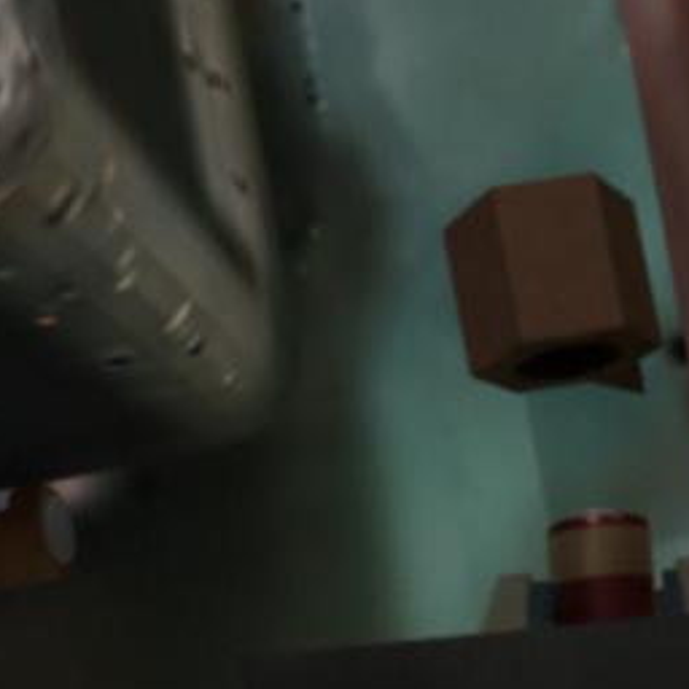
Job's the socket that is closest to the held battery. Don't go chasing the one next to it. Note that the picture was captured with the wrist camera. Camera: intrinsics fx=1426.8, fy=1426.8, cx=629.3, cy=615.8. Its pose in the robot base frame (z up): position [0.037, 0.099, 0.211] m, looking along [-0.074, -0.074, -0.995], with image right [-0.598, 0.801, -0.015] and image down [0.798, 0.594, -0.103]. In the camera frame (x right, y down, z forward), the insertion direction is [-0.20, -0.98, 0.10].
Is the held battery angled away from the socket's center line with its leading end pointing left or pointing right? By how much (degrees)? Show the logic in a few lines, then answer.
Leading end at (596, 511)
10 mm back along its center line: (602, 584)
If it were straight, that would be at (610, 583)
The difference has a component of 7.6 px left
At about 7.46 px/mm, that's 7.6 / 7.46 = 1.0 mm
Its tail end leans asin(1.0 / 10) = 6° that way, so its leading end points right
Final answer: 6 degrees right

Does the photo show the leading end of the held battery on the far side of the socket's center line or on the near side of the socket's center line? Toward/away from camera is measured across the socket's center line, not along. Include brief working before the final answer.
Leading end at (596, 511), socket at (568, 362)
Gap along the axis ≈ 20.0 mm
Pushed straight in, it lands at (567, 369)
Its miss has a component of 6.7 px to the far side
Scale that way ≈ 2.1 px/mm
Offset = 6.7 / 2.1 = 3.2 mm
Final answer: far side

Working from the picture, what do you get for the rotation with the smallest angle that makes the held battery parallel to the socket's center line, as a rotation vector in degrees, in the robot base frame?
[0, 0, 6]

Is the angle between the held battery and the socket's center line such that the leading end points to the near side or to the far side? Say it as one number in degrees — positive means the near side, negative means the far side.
1

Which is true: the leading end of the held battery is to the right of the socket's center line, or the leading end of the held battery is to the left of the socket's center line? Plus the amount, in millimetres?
0.2 mm left

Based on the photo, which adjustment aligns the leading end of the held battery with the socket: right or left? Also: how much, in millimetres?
0.2 mm right

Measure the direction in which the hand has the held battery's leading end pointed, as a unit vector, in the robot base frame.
[-0.74, -0.67, 0.01]

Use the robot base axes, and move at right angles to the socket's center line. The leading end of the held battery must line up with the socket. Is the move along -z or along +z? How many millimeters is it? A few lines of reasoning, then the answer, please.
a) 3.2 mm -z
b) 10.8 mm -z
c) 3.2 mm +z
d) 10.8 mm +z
Move right ≈ 0.2 mm, along [-0.74, 0.67, 0.00]
Move to the far side ≈ -3.2 mm, along [0.00, 0.00, -1.00]
z: 0.2 × 0.0 + -3.2 × -1.0 = 3.2 mm
Final answer: c

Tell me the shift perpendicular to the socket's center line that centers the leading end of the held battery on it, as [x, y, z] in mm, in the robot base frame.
[-0.2, 0.2, 3.2]
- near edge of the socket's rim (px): (564, 346)
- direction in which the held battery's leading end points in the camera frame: [-0.09, -0.99, 0.09]
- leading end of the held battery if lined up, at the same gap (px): (597, 506)
